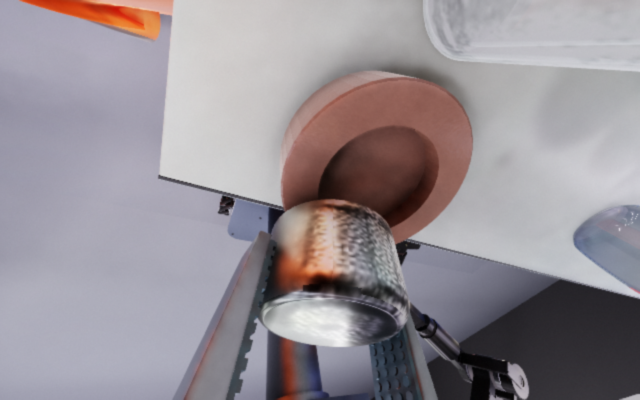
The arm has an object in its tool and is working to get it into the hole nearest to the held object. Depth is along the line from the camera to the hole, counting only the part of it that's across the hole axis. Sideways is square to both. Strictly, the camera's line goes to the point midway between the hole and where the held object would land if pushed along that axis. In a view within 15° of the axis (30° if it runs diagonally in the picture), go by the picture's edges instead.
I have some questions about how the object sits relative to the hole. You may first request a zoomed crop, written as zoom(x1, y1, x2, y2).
zoom(130, 40, 460, 370)
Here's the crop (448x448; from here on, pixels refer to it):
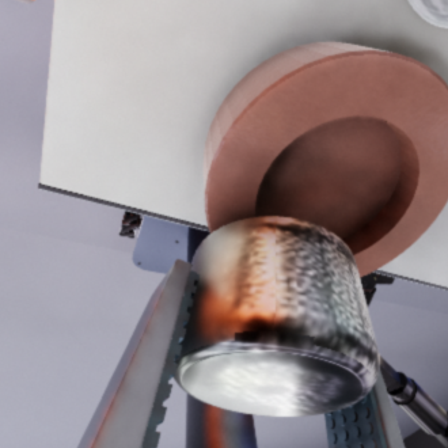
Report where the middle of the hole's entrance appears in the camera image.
x=338, y=202
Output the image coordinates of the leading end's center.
x=272, y=275
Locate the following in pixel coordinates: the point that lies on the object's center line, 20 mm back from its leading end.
x=271, y=322
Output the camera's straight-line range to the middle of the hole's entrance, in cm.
11.4 cm
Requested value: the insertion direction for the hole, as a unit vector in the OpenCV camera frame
[-0.17, -0.57, 0.80]
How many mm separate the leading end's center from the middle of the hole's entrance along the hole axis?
9.0 mm
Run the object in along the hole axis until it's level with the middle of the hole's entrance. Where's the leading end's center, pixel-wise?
x=268, y=259
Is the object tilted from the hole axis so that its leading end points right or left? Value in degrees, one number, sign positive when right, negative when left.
15
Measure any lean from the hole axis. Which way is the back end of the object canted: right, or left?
It's canted left.
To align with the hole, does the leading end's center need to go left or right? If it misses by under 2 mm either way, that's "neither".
Right
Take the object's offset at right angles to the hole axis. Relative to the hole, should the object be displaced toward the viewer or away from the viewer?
Toward the viewer
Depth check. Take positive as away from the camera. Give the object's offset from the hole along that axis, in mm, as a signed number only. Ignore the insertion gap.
+12.5
